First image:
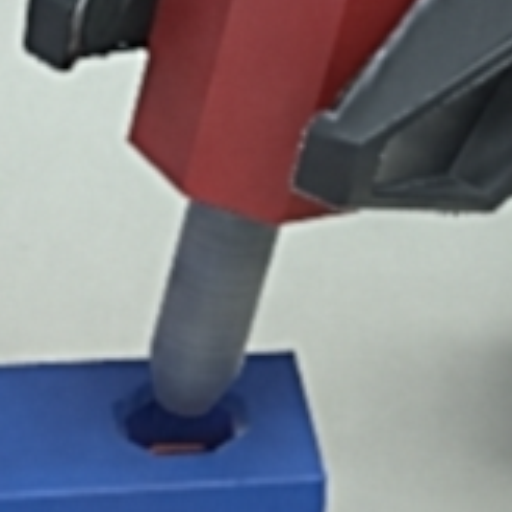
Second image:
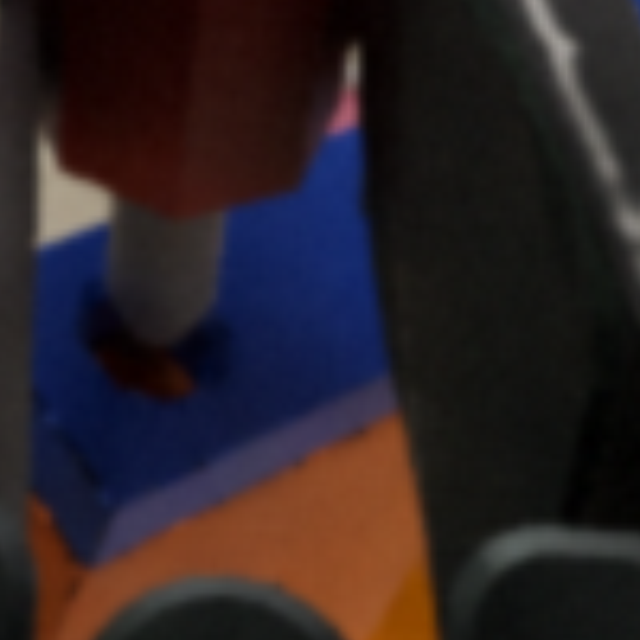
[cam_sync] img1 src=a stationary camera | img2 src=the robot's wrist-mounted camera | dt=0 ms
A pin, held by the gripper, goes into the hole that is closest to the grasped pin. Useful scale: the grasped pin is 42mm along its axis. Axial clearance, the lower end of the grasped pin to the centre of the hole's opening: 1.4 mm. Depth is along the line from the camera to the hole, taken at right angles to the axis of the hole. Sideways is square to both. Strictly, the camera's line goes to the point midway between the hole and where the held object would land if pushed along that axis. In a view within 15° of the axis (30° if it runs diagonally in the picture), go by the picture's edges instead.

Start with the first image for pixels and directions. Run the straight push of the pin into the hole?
Not yet. Tilt the pin's top 13° to the left and 2° further from the camera, pivoting on its lower end. Then push it straight in.
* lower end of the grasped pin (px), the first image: (182, 401)
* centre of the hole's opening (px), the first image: (180, 416)
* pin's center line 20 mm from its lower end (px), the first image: (245, 176)
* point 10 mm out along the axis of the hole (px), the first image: (180, 302)
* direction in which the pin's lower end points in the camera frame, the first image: [-0.28, 0.79, 0.54]
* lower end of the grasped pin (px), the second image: (157, 318)
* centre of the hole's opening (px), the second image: (153, 333)
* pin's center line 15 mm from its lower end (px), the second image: (172, 167)
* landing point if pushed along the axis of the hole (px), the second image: (151, 332)
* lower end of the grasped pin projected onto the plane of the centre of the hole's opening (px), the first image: (182, 417)
